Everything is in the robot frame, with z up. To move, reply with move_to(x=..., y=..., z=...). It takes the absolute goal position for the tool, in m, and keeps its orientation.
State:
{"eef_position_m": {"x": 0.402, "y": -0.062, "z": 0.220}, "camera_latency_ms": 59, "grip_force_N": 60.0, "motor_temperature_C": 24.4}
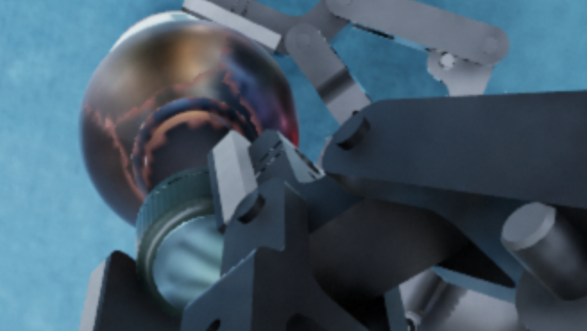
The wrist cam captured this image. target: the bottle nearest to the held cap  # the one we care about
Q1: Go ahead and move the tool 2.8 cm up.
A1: move_to(x=0.402, y=-0.062, z=0.248)
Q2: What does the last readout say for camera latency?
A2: 59 ms
